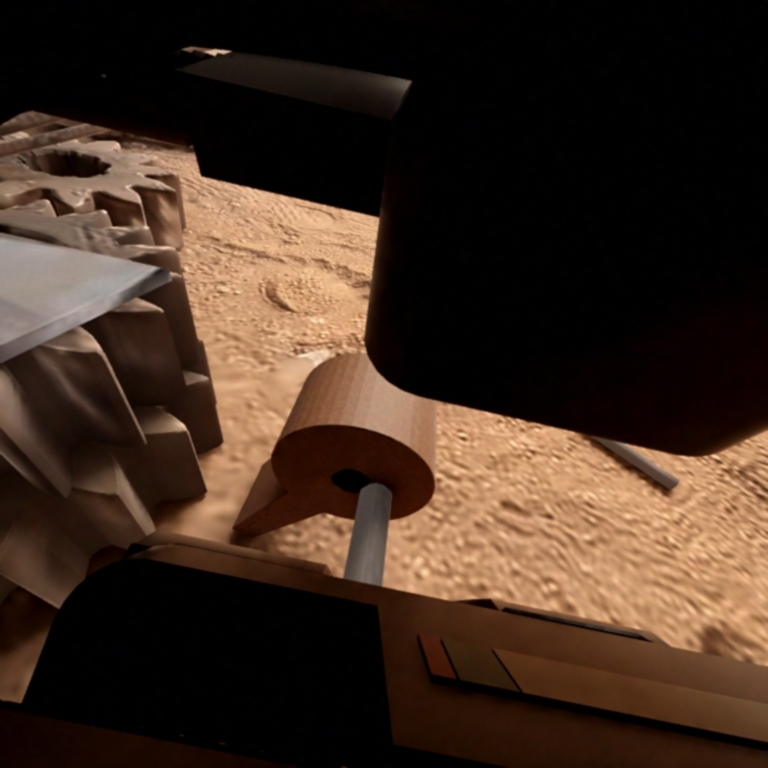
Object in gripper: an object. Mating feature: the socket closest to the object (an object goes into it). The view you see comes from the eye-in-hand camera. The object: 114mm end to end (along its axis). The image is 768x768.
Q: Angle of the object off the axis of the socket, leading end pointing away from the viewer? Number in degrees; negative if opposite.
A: 8
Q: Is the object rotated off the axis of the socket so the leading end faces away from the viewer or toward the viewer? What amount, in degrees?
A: away, 8°
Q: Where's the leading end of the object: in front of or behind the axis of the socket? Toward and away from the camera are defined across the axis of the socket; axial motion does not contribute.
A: behind
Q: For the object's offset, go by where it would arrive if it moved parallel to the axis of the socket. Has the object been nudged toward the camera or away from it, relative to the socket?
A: Away from it
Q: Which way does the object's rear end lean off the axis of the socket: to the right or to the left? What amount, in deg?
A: 0°
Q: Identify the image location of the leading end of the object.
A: (375, 494)
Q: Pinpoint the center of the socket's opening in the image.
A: (351, 481)
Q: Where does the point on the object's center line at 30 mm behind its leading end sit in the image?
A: (364, 571)
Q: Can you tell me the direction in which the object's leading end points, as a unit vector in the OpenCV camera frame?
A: [0.11, -0.55, 0.83]
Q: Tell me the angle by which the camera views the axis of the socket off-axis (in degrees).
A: 59°
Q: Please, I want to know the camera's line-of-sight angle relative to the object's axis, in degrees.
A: 52°
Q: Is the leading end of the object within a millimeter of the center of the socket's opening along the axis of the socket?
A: yes
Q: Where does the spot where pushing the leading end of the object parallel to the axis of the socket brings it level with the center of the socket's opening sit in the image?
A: (376, 491)
